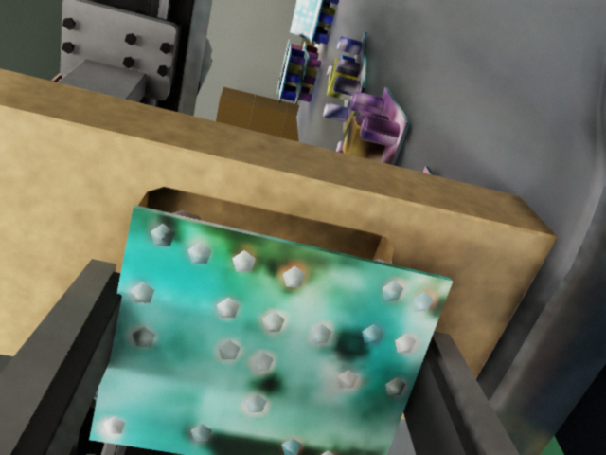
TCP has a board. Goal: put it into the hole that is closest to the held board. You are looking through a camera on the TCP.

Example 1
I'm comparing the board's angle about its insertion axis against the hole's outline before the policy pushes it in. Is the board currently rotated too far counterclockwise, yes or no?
No.

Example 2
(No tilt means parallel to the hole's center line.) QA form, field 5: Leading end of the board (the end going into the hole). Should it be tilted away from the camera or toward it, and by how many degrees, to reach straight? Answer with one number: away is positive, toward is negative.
-12°

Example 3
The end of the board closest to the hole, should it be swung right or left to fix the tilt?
It should be swung right.

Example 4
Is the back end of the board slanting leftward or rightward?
It slants rightward.

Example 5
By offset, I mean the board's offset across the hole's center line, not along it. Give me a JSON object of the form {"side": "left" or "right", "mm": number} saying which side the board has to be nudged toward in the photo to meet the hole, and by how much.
{"side": "left", "mm": 2}

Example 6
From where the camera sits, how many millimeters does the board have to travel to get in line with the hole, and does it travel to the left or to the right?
2 mm, to the left
